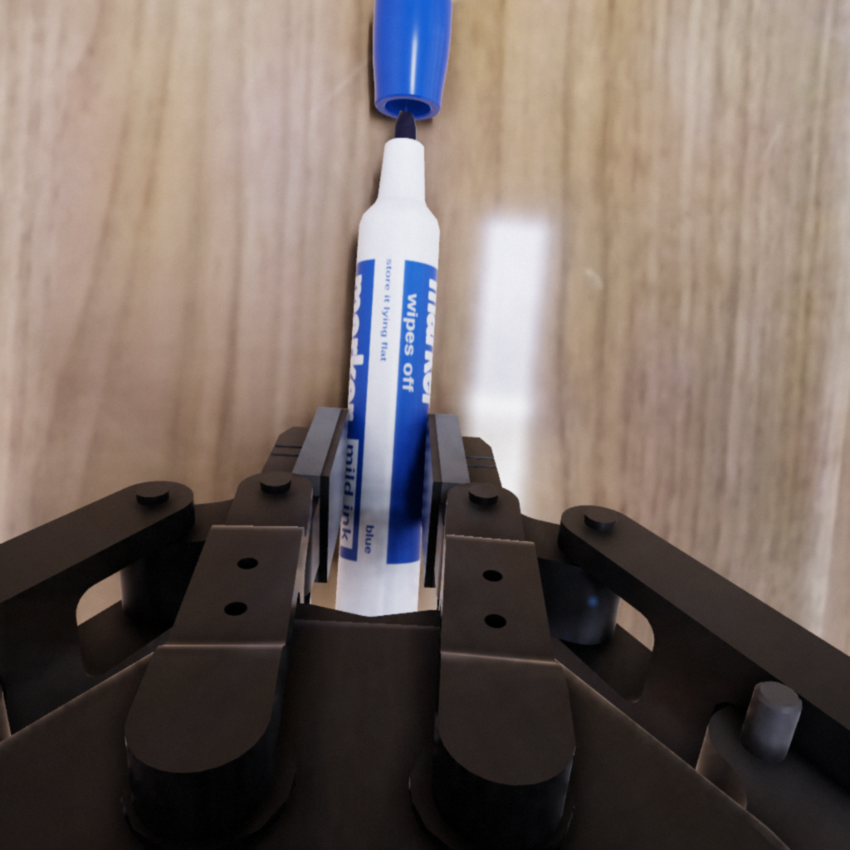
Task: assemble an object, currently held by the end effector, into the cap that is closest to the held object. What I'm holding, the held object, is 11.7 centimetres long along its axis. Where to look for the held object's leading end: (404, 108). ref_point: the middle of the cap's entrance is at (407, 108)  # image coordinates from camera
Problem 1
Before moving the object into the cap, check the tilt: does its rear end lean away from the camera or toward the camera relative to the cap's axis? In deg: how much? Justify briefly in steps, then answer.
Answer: If it were straight, the object would be seen about 69° from end-on
It's seen about 66° from end-on
Its rear end leans 69 - 66 = 3° toward the camera, so its leading end points away from the camera
=> 3° toward
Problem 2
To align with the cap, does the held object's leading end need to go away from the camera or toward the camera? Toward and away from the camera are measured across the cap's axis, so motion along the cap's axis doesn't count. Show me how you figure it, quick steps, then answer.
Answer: Leading end at (404, 108), cap at (407, 108)
Gap along the axis ≈ 2.1 mm
Pushed straight in, it lands at (404, 98)
Its miss has a component of 9.8 px toward the camera
Scale that way ≈ 1.71 px/mm
Offset = 9.8 / 1.71 = 5.7 mm
=> away
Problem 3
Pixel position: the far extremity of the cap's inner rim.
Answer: (407, 117)
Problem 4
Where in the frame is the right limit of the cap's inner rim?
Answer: (430, 110)
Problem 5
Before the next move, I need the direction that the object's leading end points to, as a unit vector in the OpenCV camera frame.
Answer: [0.06, -1.00, 0.01]
